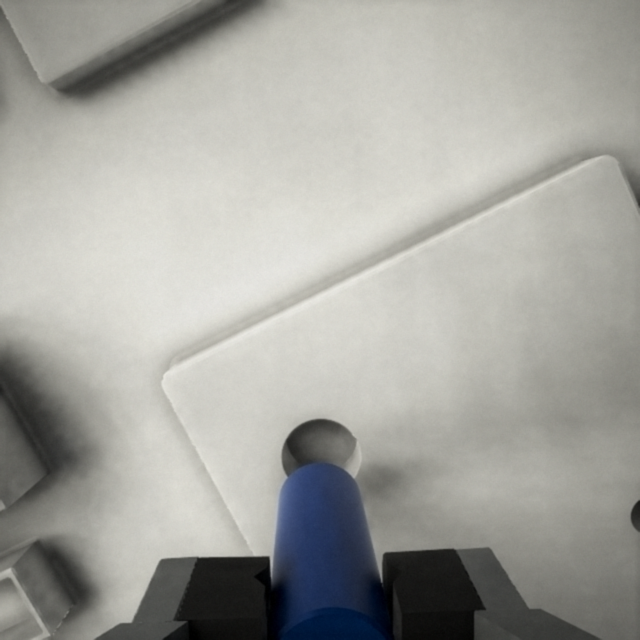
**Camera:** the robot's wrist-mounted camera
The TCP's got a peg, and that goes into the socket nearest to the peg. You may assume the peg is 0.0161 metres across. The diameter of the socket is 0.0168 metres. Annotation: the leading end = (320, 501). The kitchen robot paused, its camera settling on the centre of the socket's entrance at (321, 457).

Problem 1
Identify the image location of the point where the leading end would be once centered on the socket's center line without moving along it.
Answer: (320, 482)
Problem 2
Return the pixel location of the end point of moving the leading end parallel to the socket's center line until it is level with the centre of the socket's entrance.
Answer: (320, 474)
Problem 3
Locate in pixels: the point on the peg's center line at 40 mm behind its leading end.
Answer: (328, 627)
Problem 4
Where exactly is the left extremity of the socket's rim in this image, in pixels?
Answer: (281, 456)
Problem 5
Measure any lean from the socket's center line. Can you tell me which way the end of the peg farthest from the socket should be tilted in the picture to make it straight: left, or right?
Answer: Left
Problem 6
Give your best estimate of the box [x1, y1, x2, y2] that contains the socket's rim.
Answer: [282, 419, 360, 494]
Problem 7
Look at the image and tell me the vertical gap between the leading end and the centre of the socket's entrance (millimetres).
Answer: 13.7 mm
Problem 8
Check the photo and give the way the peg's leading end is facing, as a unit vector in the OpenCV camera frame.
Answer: [-0.03, -0.12, 0.99]
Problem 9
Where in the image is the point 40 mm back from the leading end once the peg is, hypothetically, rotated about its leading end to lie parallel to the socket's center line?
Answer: (317, 631)
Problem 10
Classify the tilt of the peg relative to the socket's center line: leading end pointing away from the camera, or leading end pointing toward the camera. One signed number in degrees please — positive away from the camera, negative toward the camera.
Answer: +1
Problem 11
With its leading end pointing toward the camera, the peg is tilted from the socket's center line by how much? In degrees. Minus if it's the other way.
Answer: -1
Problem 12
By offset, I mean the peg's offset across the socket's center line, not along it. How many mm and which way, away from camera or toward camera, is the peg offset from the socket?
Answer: 3.9 mm away from the camera.
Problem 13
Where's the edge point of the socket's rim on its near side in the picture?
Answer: (321, 419)
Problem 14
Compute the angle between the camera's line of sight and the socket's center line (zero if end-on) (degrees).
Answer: 20°
